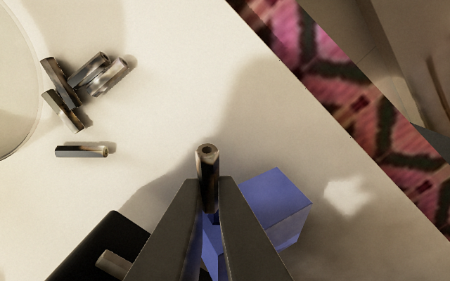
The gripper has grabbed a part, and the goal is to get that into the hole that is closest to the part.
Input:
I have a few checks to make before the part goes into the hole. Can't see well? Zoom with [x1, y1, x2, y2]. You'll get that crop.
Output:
[130, 120, 280, 270]
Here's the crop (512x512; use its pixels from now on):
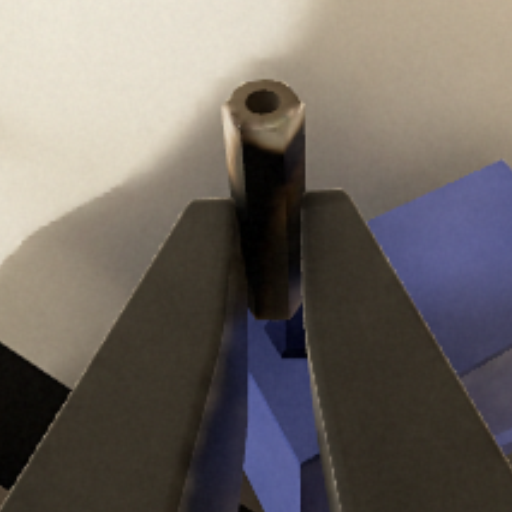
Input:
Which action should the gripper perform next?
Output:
Move the part 2.9 mm right and 2.0 mm away from the camera. Then slide it straight in.
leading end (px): [273, 297]
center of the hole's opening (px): [303, 327]
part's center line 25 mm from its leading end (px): [263, 111]
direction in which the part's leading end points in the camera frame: [-0.01, 0.75, 0.66]
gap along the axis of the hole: 8.7 mm
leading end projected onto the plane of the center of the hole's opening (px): [275, 345]
